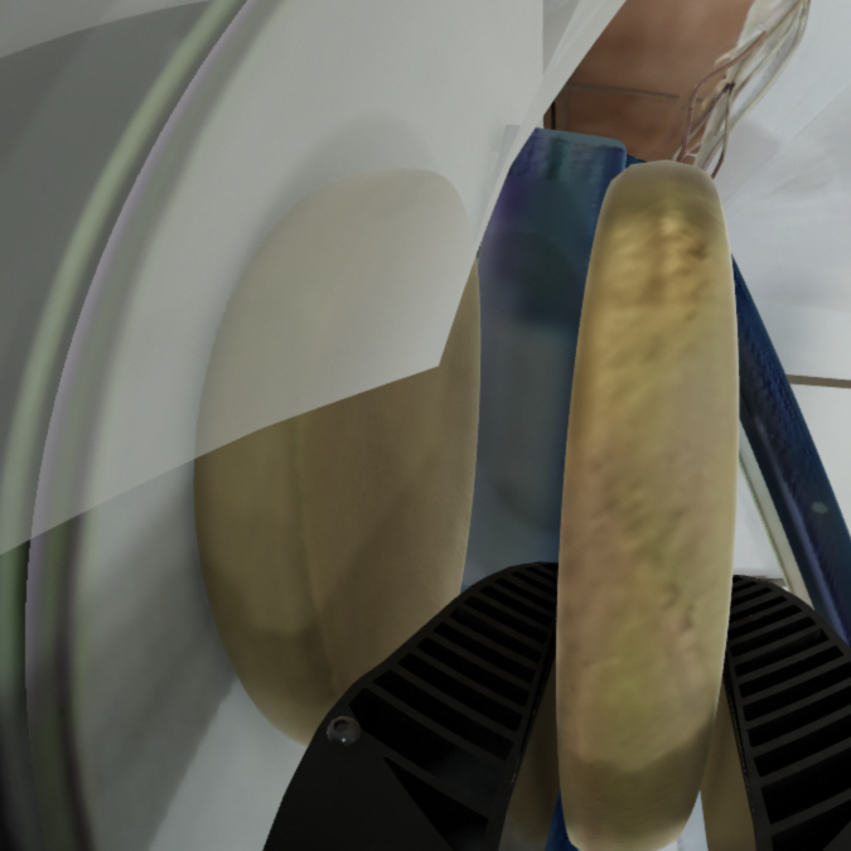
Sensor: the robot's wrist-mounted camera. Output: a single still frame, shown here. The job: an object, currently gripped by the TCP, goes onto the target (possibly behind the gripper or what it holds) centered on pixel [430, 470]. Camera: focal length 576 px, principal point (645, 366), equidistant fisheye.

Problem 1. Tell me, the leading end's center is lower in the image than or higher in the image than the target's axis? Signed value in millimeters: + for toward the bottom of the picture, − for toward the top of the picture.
5.4

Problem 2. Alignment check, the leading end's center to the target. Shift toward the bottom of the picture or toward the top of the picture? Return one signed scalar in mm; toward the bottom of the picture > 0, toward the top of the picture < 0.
-5.4

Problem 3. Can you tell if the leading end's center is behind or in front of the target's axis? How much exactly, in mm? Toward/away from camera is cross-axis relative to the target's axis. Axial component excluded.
in front, 20.4 mm

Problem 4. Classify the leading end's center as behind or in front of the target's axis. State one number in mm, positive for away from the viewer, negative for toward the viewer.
-20.4

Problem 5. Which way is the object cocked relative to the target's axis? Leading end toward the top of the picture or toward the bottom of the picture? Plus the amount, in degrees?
0°

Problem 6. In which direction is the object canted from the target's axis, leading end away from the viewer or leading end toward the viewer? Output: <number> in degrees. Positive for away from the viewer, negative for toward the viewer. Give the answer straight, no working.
6

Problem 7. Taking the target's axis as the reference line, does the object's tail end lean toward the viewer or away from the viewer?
toward

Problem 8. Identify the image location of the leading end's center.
(602, 509)

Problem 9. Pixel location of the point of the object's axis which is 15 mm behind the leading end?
(670, 513)

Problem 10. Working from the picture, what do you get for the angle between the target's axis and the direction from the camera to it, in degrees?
76°

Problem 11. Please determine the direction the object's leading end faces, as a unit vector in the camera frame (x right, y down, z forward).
[-1.00, -0.06, 0.00]

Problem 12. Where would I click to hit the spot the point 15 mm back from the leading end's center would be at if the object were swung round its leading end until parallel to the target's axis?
(670, 513)

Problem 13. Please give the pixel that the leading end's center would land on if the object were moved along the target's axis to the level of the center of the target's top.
(406, 490)
